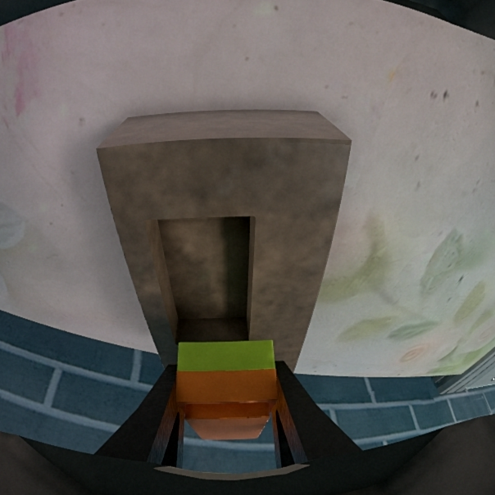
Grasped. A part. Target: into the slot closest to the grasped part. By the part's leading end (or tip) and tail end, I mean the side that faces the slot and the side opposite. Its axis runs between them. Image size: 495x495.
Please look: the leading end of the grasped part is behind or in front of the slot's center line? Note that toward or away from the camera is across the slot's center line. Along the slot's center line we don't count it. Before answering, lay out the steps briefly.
Leading end at (227, 373), slot at (206, 295)
Gap along the axis ≈ 11.8 mm
Pushed straight in, it lands at (226, 349)
Its miss has a component of 53.6 px away from the viewer
Scale that way ≈ 1.5 px/mm
Offset = 53.6 / 1.5 = 35.7 mm
=> behind
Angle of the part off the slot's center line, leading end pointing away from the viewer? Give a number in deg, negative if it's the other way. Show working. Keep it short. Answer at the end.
Leading end at (227, 373)
20 mm back along its center line: (228, 419)
If it were straight, that would be at (228, 418)
The difference has a component of 2.1 px away from the viewer
At about 0.78 px/mm, that's 2.1 / 0.78 = 2.7 mm
Its tail end leans asin(2.7 / 20) = 8° that way, so its leading end points toward the viewer
=> -8
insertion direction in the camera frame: [-0.01, -0.63, 0.78]
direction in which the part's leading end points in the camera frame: [-0.01, -0.73, 0.69]
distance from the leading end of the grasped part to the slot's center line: 36.6 mm
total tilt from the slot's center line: 8°
